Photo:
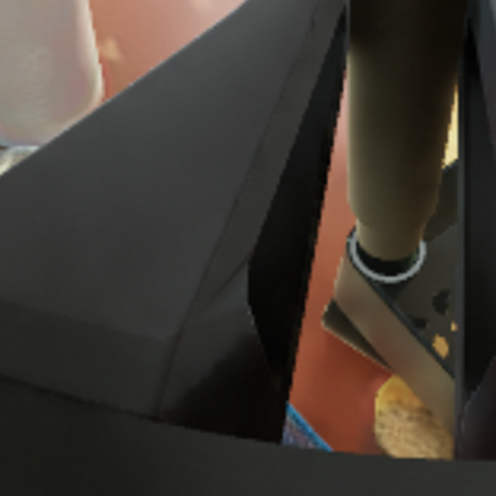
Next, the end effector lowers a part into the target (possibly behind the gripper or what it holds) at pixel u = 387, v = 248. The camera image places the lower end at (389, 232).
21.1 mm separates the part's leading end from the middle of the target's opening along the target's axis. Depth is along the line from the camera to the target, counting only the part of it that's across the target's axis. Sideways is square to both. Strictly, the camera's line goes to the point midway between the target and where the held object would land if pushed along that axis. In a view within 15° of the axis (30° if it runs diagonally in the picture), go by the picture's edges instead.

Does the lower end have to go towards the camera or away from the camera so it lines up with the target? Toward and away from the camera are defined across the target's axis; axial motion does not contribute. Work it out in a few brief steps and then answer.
Lower end at (389, 232), target at (387, 248)
Gap along the axis ≈ 21.1 mm
Pushed straight in, it lands at (373, 265)
Its miss has a component of 21.6 px towards the camera
Scale that way ≈ 3.89 px/mm
Offset = 21.6 / 3.89 = 5.6 mm
=> Away
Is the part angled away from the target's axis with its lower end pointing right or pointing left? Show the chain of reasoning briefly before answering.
Lower end at (389, 232)
50 mm back along its center line: (400, 105)
If it were straight, that would be at (445, 116)
The difference has a component of 45.3 px left
At about 6.32 px/mm, that's 45.3 / 6.32 = 7.2 mm
Its top leans asin(7.2 / 50) = 8° that way, so its lower end points right
=> Right
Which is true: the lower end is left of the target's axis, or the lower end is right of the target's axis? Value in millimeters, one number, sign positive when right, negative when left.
-1.2
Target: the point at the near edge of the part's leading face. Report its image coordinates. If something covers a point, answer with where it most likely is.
(376, 258)
